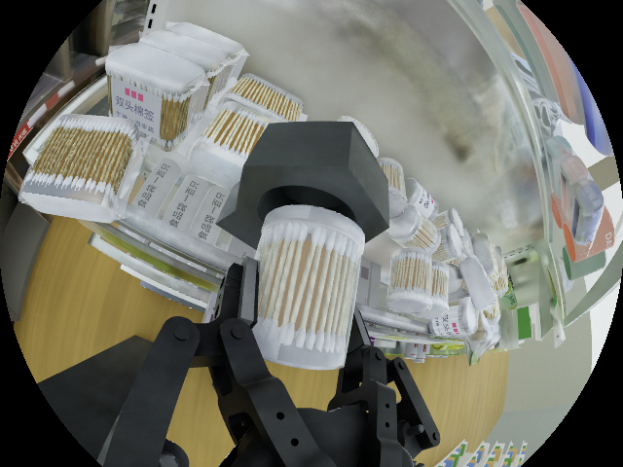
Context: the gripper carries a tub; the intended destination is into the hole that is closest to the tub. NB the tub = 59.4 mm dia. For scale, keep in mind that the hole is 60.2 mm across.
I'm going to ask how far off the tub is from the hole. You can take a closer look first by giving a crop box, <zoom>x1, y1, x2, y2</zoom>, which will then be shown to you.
<zoom>180, 120, 470, 410</zoom>
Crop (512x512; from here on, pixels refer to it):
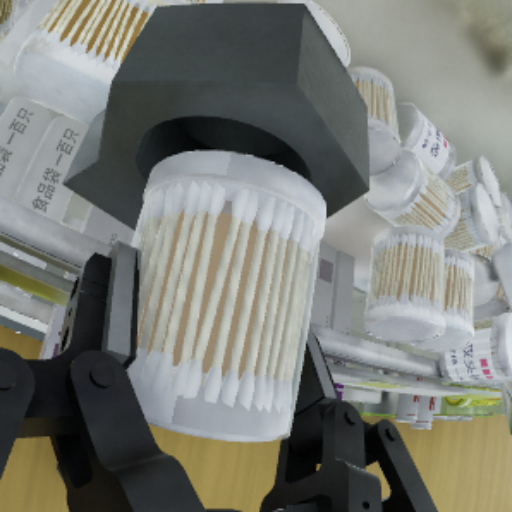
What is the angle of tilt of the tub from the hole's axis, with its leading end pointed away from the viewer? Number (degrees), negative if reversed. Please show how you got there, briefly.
If it were straight, the tub would be seen about 60° from end-on
It's seen about 65° from end-on
Its tail end leans 65 - 60 = 5° away from the viewer, so its leading end points toward the viewer
Answer: -5
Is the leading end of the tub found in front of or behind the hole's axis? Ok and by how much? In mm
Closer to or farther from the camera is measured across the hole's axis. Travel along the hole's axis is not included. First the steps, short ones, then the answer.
Leading end at [236, 199], hole at [221, 178]
Gap along the axis ≈ 5.1 mm
Pushed straight in, it lands at [239, 186]
Its miss has a component of 4.1 px away from the viewer
Scale that way ≈ 1.58 px/mm
Offset = 4.1 / 1.58 = 2.6 mm
Answer: behind, 2.6 mm
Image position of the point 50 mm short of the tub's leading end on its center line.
[204, 350]
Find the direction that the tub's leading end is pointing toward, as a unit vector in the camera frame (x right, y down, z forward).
[0.19, -0.88, 0.42]
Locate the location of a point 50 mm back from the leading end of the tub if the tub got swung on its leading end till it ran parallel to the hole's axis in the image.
[205, 349]
